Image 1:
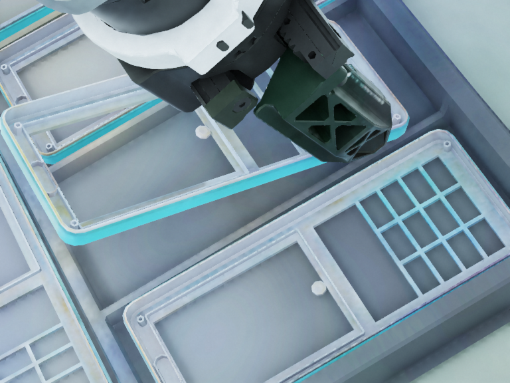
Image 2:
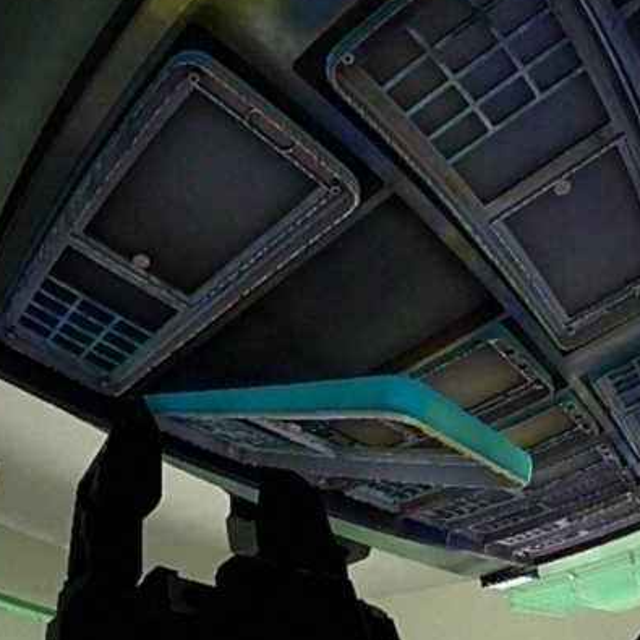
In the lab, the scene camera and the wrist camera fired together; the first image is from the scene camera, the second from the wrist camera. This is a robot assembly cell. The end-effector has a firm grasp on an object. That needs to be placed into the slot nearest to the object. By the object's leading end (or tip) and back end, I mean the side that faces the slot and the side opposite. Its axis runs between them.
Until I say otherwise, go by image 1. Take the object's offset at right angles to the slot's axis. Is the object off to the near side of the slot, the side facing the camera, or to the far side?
near
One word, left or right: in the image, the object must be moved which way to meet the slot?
right
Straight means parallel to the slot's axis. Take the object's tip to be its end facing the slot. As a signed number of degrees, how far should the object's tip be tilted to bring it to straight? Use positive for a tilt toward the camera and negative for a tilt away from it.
-5°
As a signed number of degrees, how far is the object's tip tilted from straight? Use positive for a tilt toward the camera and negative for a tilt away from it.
+5°
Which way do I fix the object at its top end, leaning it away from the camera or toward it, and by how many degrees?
Toward the camera, 5°
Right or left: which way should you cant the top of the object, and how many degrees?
Left, 22 degrees
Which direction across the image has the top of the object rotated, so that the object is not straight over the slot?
Right
